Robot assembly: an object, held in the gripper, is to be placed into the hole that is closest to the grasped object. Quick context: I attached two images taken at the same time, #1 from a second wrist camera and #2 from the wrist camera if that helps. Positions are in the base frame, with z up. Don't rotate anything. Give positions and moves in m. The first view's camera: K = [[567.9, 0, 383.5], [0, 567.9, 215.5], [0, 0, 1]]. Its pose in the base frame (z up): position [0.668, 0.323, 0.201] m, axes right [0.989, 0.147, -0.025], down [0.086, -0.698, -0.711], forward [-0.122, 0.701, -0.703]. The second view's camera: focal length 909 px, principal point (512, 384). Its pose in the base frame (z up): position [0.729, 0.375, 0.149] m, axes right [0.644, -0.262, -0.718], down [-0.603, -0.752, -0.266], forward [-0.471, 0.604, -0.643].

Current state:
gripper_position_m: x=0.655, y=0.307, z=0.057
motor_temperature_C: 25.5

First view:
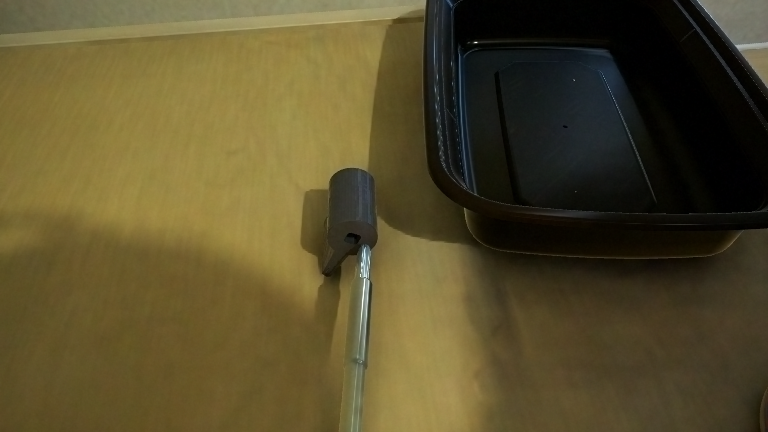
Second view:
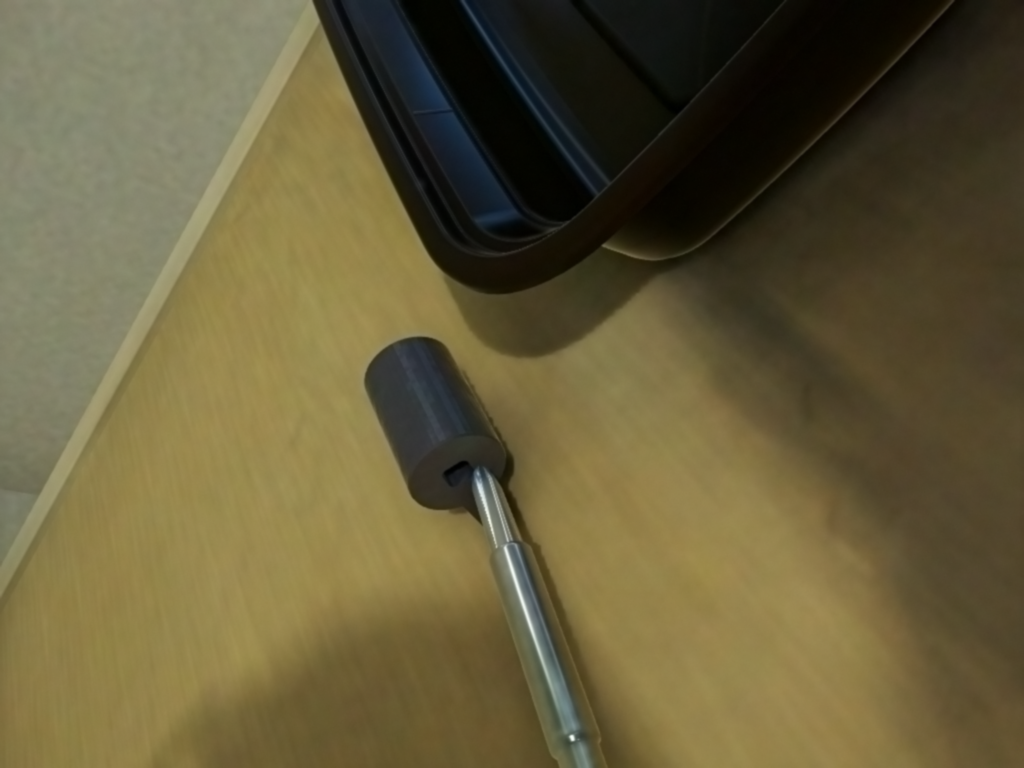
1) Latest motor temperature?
25.5 C
